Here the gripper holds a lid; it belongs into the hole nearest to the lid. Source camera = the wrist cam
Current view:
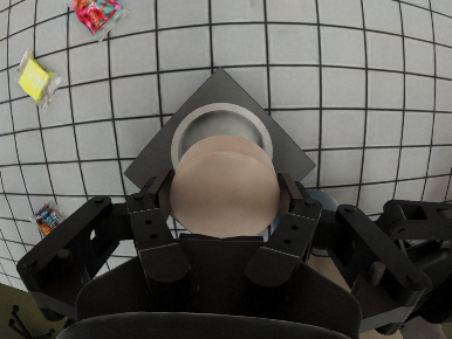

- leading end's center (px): (225, 180)
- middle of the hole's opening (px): (221, 154)
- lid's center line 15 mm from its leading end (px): (225, 193)
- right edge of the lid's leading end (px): (274, 184)
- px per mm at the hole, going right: 1.3
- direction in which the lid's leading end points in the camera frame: [0.00, -0.45, 0.89]
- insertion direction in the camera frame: [-0.01, -0.27, 0.96]

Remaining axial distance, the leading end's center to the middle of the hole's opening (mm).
Can't tell exactly when looking along the axis: roughly 27 to 47 mm. A look from the side would settle it.
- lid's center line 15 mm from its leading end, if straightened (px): (225, 189)
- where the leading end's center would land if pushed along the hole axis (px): (226, 166)

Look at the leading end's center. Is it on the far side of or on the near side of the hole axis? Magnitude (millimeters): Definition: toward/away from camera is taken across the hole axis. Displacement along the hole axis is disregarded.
9 mm to the far side

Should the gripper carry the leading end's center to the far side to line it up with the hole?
no

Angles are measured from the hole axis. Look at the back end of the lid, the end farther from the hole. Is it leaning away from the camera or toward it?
Away
